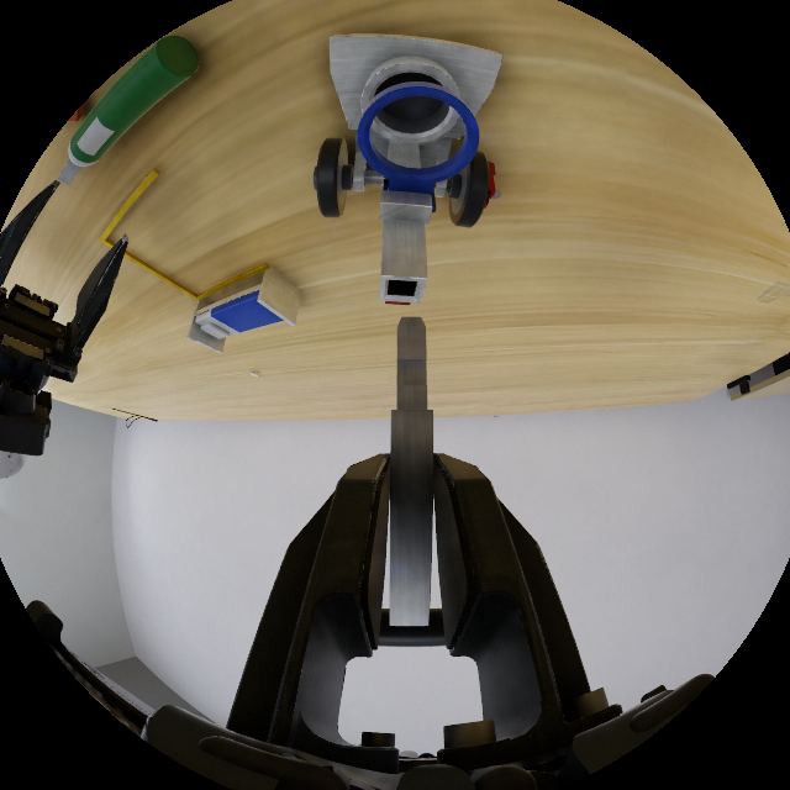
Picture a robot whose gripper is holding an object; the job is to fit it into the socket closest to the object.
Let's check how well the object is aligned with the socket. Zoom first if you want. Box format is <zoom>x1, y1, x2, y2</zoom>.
<zoom>340, 270, 490, 420</zoom>
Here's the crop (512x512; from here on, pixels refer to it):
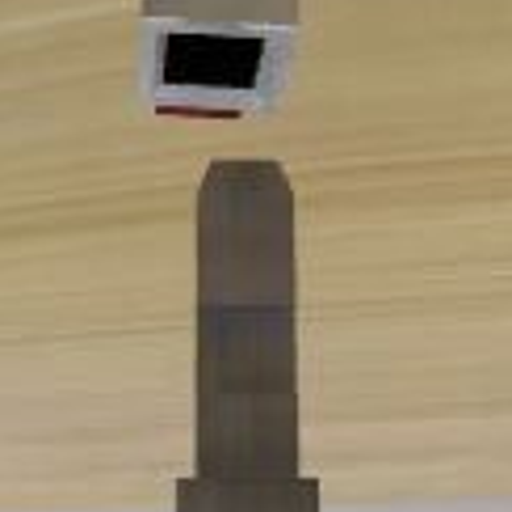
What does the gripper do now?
Tilt the object's rear end 3 degrees to the near side, pivoting on its leading end. Twist it 7 degrees clockwise, as seen from its rear end. Shift the object 3.0 mm left and 3.2 mm to the near side. Then push it straight in.
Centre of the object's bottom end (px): (243, 171)
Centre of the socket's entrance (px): (212, 69)
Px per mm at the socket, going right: 10.2
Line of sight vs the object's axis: 64 degrees
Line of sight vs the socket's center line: 55 degrees
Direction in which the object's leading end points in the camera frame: [0.01, -0.98, 0.20]
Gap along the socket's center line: 9.8 mm
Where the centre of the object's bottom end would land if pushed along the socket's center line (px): (243, 86)
